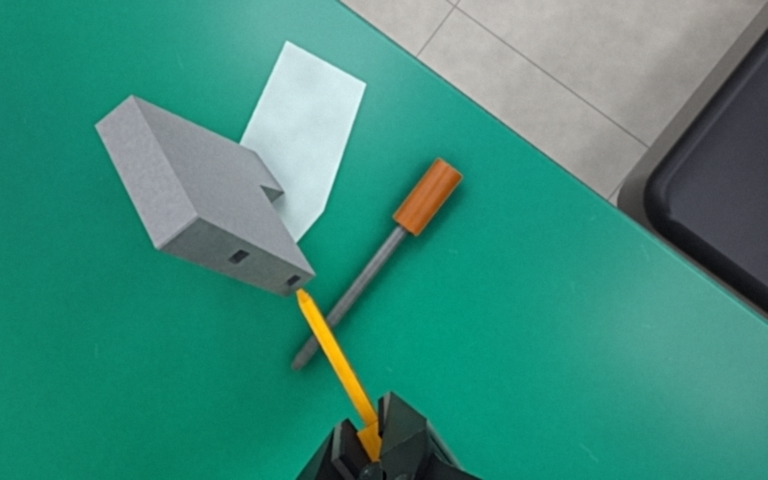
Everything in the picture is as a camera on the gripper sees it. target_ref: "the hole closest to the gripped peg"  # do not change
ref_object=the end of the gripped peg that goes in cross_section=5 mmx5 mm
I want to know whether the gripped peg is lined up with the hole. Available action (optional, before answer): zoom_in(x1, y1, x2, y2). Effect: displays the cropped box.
zoom_in(260, 260, 370, 370)
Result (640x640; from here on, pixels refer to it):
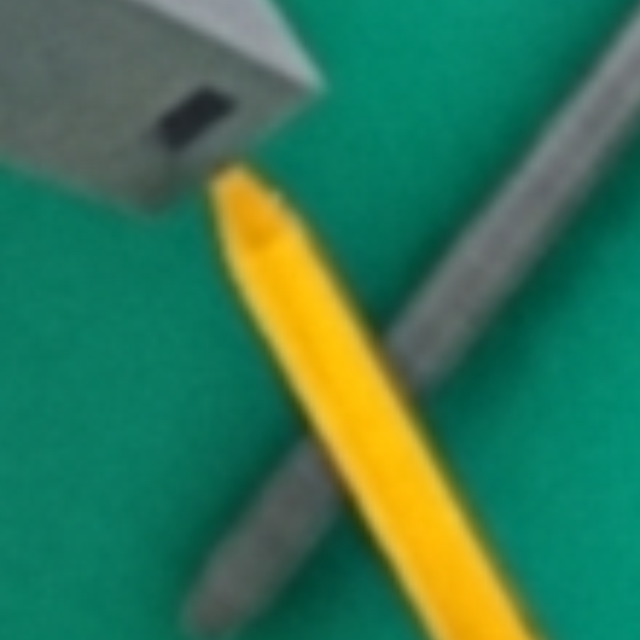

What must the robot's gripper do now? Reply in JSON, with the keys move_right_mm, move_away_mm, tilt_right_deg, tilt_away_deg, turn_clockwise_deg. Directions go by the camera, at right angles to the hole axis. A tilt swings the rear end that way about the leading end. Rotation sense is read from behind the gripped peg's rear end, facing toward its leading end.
{"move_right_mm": -0.5, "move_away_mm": 0.1, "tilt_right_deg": 2, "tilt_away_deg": -6, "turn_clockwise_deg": -7}
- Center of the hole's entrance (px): (188, 121)
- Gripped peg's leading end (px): (229, 175)
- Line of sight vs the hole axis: 65.4°
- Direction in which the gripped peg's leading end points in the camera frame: [-0.51, -0.80, 0.31]
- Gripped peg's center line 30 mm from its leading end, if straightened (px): (468, 571)
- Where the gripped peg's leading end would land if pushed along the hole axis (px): (194, 116)
